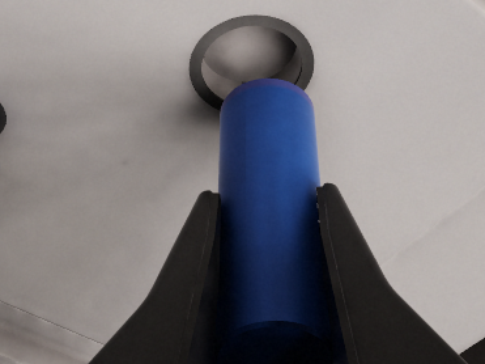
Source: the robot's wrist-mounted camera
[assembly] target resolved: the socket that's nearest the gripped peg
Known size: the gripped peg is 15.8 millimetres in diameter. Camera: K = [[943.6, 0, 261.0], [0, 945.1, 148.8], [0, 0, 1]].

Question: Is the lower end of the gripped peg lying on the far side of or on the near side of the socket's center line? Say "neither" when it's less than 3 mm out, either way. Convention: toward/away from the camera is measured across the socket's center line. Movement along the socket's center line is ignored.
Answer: far side
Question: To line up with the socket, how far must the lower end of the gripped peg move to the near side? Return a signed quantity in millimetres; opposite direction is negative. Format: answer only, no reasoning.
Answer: 5
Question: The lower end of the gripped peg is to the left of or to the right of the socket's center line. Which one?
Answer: right
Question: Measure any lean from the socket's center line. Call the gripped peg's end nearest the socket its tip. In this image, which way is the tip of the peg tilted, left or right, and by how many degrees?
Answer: Right, 4 degrees
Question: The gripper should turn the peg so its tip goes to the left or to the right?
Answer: So the tip goes to the left.
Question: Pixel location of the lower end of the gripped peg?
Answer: (267, 113)
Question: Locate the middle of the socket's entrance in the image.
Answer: (251, 67)
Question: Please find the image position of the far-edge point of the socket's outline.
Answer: (257, 106)
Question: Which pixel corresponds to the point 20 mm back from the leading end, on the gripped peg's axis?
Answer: (269, 199)
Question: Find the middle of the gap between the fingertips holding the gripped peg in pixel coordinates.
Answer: (275, 222)
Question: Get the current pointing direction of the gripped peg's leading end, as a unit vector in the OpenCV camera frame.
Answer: [-0.01, -0.68, 0.73]
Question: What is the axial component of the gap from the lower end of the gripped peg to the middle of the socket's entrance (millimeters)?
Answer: 6
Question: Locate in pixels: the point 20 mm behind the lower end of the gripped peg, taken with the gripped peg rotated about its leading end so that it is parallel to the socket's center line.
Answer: (279, 196)
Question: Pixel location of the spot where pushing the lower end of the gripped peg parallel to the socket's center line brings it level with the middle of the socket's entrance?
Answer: (264, 90)
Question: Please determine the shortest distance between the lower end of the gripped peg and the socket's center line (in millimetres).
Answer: 5
